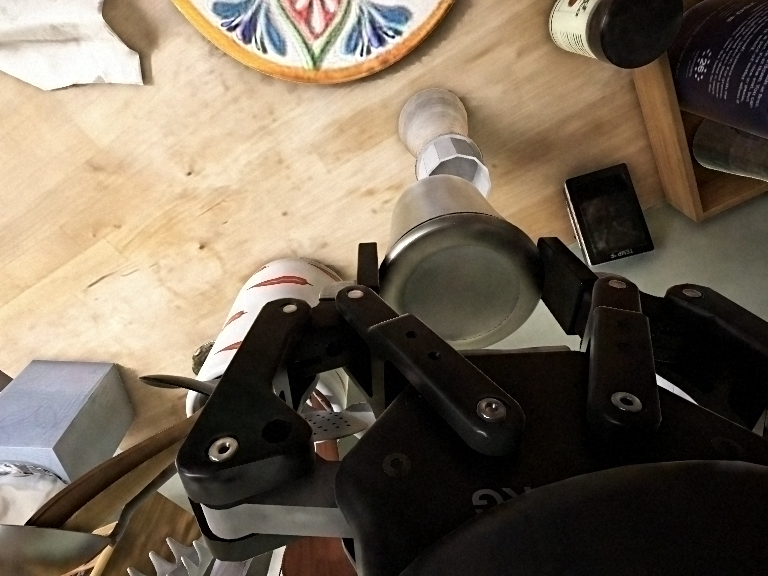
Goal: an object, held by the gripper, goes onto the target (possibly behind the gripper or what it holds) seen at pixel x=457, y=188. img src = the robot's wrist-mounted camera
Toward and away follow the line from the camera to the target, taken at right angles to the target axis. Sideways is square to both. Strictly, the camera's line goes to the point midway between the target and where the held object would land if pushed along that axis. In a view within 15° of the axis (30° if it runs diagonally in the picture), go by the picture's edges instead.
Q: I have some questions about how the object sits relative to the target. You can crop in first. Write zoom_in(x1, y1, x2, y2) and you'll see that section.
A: zoom_in(260, 80, 540, 360)
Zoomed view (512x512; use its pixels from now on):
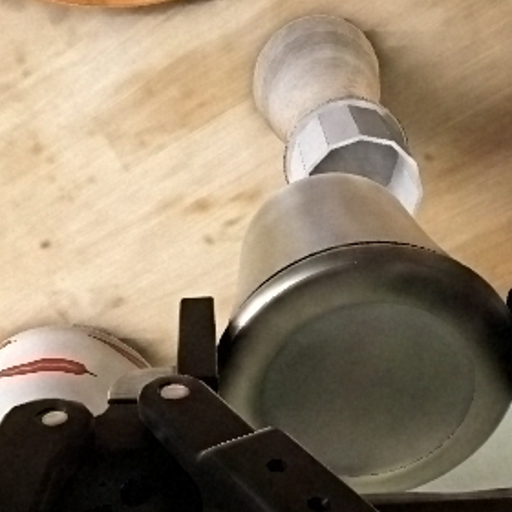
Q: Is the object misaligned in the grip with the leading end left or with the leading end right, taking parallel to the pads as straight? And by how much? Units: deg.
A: right, 1°
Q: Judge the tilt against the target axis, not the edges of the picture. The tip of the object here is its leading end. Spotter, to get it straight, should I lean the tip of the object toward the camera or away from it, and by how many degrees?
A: Away from the camera, 3°
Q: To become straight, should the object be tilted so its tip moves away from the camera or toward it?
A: It should be tilted so its tip moves away from the camera.
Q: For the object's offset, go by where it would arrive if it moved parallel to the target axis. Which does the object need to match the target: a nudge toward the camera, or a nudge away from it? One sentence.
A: It needs a nudge away from the camera.
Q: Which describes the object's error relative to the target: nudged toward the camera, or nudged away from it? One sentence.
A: It's nudged toward the camera.
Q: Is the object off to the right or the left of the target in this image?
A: The left
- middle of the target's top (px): (360,197)
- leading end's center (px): (327,256)
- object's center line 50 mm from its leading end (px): (356,360)
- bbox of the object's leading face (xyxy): [239, 172, 415, 330]
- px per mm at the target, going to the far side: 2.7
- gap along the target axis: 0.0603 m
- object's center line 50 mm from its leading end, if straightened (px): (351,352)
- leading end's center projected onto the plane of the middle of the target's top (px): (308,181)
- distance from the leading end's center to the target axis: 0.0189 m
